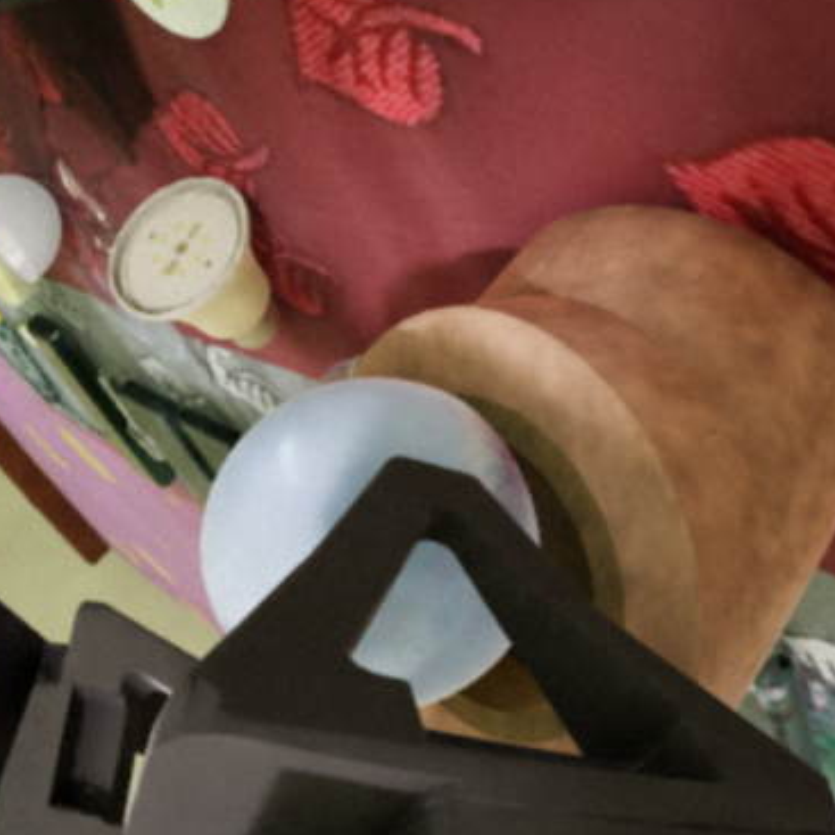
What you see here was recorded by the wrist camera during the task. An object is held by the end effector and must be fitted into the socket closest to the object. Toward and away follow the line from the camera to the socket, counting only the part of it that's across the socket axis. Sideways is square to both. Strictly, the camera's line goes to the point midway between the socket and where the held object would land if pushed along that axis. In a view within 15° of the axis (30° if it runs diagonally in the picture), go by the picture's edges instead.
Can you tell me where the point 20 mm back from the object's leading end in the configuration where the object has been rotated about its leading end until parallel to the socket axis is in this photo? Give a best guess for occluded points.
(332, 558)
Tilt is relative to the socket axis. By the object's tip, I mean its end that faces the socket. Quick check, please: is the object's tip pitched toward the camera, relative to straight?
No
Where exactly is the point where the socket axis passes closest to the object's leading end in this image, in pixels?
(415, 598)
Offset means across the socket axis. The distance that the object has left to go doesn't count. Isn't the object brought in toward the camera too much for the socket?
Yes
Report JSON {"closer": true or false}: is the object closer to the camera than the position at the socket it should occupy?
{"closer": true}
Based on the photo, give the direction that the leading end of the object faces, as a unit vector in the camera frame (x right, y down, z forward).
[0.73, -0.08, 0.68]
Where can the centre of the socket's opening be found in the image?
(476, 575)
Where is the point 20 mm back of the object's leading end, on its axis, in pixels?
(338, 555)
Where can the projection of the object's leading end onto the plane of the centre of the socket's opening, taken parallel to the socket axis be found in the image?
(482, 509)
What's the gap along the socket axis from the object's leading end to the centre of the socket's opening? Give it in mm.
16.2 mm
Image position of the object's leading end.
(419, 530)
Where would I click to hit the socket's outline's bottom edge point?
(526, 716)
